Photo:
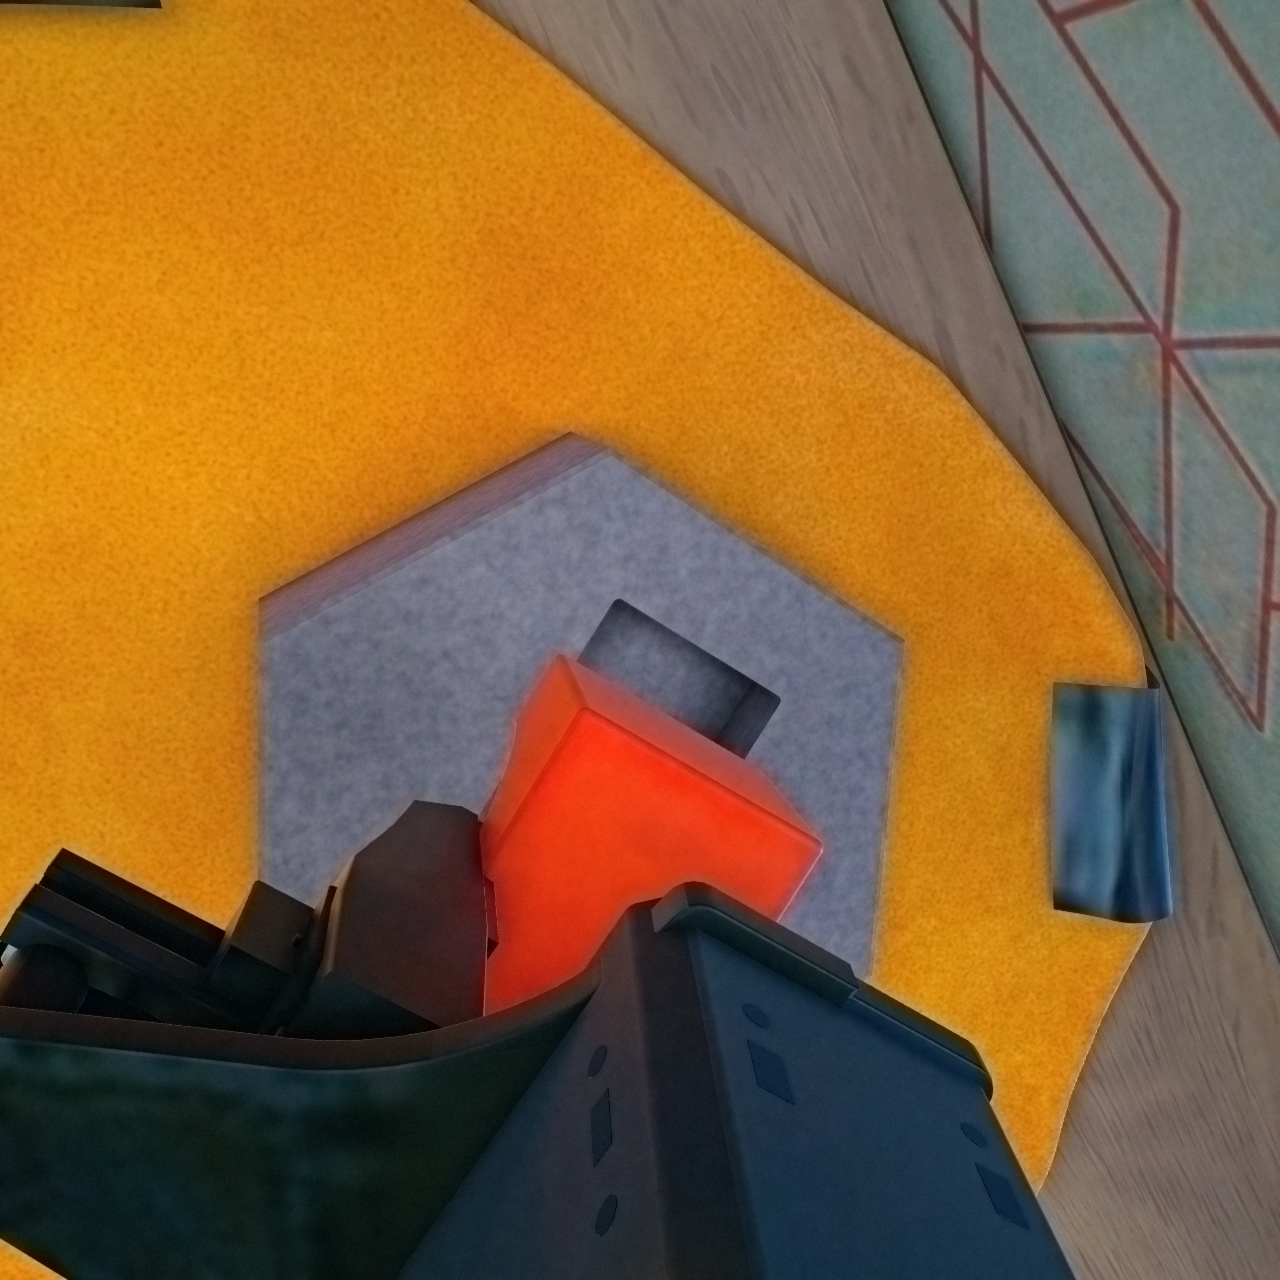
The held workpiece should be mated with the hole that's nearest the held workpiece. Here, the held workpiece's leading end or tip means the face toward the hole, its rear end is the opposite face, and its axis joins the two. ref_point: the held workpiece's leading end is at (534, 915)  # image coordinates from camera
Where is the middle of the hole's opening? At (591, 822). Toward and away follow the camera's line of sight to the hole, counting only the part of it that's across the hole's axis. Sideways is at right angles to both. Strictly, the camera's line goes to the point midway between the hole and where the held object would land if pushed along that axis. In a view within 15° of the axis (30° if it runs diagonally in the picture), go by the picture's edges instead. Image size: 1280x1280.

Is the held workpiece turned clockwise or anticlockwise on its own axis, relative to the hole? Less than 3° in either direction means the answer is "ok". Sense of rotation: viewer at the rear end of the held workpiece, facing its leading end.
ok

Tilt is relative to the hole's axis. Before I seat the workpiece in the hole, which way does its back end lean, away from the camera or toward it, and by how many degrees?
Toward the camera, by 5 degrees.

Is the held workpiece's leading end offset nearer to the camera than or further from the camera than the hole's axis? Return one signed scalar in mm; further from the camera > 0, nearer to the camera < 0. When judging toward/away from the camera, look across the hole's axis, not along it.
-7

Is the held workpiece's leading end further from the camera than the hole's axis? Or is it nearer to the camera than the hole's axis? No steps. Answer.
Nearer

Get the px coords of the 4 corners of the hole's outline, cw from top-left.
(616, 596), (783, 698), (568, 1034), (394, 949)

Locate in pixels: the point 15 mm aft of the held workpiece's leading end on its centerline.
(544, 965)

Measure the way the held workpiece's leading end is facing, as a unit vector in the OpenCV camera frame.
[-0.14, -0.18, 0.97]

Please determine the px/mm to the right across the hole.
7.0

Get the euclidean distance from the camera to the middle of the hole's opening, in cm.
20.8 cm

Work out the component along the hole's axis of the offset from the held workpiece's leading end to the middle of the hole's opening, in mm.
32

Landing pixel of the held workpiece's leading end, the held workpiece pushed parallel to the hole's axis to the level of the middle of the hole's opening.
(494, 826)
